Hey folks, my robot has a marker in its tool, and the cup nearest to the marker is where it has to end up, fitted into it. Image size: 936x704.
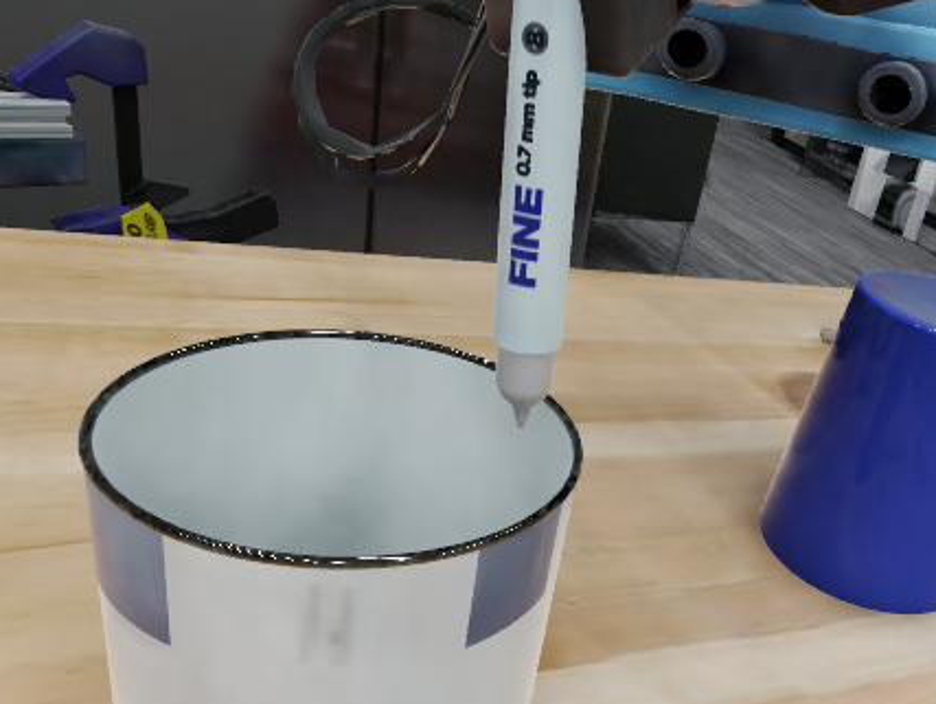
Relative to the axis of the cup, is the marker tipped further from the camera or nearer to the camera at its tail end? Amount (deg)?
4.4 degrees further
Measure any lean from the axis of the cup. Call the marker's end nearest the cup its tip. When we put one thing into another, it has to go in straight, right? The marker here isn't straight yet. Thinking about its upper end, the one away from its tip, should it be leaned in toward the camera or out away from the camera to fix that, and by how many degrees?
In toward the camera, 4.4 degrees.
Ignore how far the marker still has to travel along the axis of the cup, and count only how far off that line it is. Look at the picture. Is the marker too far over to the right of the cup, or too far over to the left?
right
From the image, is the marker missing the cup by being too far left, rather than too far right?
No
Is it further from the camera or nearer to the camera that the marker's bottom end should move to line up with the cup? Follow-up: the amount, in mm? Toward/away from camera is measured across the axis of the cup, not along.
7.4 mm further
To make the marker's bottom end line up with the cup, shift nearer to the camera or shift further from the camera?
further
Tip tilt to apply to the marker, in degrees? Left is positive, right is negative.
+3.3°
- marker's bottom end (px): (520, 427)
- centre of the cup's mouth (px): (356, 425)
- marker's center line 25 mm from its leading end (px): (531, 278)
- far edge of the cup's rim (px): (378, 336)
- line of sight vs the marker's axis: 65.1 degrees
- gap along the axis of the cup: 6.7 mm
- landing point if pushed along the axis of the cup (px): (515, 463)
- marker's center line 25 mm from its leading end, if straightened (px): (541, 283)
